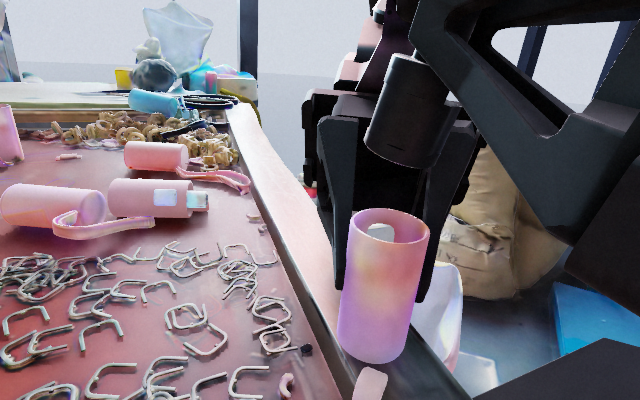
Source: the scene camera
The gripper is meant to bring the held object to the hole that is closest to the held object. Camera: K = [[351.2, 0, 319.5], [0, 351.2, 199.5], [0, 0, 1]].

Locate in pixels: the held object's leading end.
(398, 152)
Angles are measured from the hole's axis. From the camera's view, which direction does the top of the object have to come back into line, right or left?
Left
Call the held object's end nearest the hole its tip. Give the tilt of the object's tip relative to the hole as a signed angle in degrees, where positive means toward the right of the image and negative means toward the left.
-11.5°
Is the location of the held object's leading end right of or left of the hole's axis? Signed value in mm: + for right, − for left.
-1.3
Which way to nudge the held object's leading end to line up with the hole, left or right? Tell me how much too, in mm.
Right, 1.3 mm
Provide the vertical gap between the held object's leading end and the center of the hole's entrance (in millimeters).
28.8 mm
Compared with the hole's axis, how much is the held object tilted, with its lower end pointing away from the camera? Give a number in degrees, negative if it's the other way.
2.2
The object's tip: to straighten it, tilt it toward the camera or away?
Toward, by 2.2°.
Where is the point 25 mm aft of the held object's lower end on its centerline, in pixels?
(425, 84)
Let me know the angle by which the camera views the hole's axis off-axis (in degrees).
64.2°
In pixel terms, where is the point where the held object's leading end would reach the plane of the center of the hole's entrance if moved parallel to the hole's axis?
(386, 222)
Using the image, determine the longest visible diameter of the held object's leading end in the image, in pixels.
76 px
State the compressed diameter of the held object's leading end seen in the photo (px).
21 px
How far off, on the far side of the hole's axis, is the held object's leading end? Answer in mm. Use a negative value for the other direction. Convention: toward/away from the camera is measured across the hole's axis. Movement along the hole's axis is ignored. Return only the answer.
1.1
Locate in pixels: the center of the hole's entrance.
(389, 224)
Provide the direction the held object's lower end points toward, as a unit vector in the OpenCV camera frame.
[-0.26, 0.85, 0.46]
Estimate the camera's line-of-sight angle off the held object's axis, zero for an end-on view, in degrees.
73.7°
